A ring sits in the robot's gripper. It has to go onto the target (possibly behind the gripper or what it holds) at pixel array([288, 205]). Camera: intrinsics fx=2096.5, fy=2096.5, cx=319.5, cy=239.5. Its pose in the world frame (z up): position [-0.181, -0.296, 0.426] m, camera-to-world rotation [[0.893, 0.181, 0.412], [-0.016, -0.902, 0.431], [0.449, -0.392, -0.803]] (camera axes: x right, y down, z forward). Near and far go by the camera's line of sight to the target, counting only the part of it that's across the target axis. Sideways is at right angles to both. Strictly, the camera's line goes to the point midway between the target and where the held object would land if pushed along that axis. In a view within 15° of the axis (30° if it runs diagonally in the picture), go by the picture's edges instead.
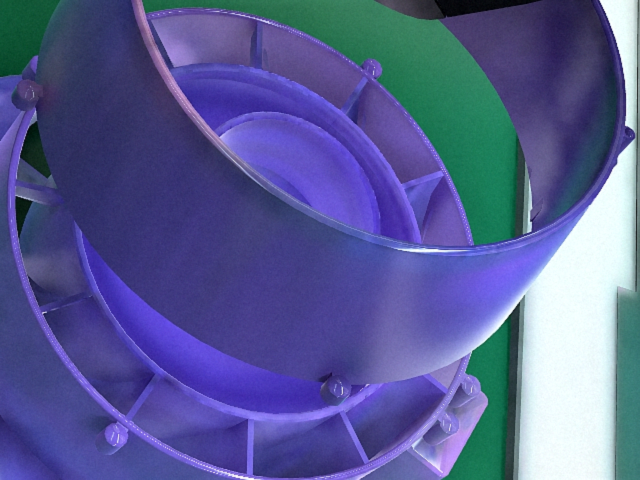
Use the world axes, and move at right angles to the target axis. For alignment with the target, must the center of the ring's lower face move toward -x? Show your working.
Move toward the bottom of the picture ≈ 9.4 mm, along [0.76, -0.65, 0.00]
Move further from the camera ≈ -4.3 mm, along [0.65, 0.76, 0.00]
x: 9.4 × 0.76 + -4.3 × 0.65 = 4.3 mm
=> No
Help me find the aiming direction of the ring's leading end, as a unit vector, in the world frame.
[0.05, -0.12, -0.99]
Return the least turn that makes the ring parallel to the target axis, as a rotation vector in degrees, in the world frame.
[7, 3, 0]
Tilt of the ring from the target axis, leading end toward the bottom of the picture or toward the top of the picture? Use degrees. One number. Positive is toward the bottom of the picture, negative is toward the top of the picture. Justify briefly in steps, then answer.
Leading end at (298, 141)
30 mm back along its center line: (351, 67)
If it were straight, that would be at (358, 82)
The difference has a component of 16.3 px toward the top of the picture
At about 4.54 px/mm, that's 16.3 / 4.54 = 3.6 mm
Its back end leans asin(3.6 / 30) = 7° that way, so its leading end points toward the bottom of the picture
=> 7
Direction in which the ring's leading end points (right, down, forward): [-0.40, 0.51, 0.76]
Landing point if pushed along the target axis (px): (271, 167)
